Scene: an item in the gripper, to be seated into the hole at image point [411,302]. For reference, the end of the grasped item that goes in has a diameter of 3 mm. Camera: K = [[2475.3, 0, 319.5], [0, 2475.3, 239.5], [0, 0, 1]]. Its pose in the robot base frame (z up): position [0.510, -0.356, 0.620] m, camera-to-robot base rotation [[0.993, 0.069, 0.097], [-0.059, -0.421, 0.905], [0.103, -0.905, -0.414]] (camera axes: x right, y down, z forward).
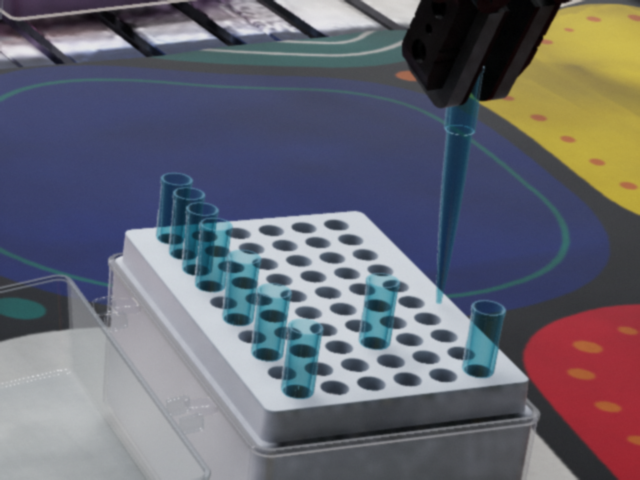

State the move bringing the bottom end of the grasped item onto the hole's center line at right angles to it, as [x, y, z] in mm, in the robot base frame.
[-7.7, -0.1, 0.0]

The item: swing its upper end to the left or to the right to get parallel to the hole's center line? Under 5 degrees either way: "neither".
neither

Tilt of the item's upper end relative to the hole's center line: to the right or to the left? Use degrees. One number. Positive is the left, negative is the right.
1

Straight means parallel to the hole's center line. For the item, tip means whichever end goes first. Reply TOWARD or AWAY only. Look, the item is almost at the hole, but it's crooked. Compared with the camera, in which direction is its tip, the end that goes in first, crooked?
TOWARD

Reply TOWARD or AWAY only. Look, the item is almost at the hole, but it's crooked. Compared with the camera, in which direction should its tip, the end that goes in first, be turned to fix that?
AWAY

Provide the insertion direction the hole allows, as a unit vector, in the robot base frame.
[0.00, 0.00, -1.00]

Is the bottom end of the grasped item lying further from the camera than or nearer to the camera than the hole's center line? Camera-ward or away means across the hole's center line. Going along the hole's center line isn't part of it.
Further
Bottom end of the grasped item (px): [438, 303]
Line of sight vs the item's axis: 67 degrees
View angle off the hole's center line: 64 degrees
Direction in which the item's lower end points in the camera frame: [-0.09, 0.92, 0.38]
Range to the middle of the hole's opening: 69.8 cm

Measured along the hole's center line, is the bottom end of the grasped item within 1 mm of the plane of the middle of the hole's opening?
Yes
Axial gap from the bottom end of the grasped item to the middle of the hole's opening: 0.2 mm
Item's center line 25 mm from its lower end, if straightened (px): [449, 222]
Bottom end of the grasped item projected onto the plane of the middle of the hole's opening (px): [438, 303]
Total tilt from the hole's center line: 2 degrees
